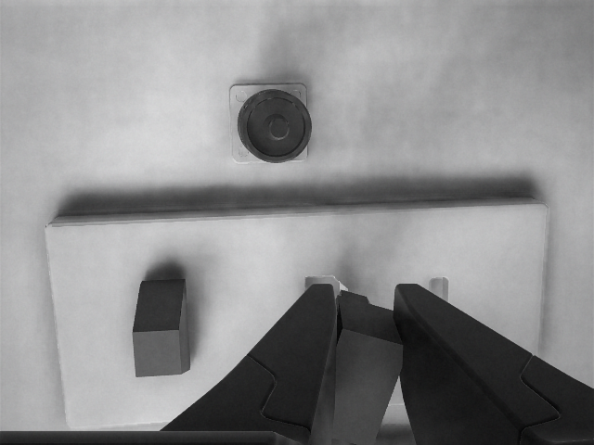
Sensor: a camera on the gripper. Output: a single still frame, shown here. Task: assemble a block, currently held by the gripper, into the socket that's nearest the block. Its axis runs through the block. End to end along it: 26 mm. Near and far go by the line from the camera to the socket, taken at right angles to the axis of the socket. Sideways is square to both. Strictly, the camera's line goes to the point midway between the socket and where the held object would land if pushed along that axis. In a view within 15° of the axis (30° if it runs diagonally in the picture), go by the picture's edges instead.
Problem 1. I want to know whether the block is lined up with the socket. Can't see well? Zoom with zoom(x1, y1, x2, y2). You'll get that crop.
zoom(250, 250, 440, 440)
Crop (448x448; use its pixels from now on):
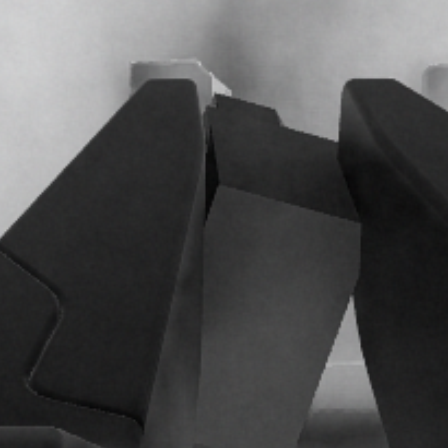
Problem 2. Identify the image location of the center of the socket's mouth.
(178, 147)
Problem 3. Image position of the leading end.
(228, 183)
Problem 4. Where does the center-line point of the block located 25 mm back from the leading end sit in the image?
(253, 322)
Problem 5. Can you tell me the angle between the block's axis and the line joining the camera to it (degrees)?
25°
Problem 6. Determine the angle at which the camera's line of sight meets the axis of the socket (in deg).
22°
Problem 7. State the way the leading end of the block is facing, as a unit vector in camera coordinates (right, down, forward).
[0.01, -0.24, 0.97]
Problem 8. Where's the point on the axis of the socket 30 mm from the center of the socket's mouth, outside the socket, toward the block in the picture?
(234, 281)
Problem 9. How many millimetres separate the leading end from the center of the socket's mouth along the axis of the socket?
10.2 mm
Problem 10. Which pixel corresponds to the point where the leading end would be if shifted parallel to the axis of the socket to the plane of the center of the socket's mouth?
(210, 145)
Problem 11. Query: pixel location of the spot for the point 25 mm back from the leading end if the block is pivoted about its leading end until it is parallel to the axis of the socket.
(289, 308)
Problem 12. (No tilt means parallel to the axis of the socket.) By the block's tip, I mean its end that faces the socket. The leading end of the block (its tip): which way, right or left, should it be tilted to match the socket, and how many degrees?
Left, 7°
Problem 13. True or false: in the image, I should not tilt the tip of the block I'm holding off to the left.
False
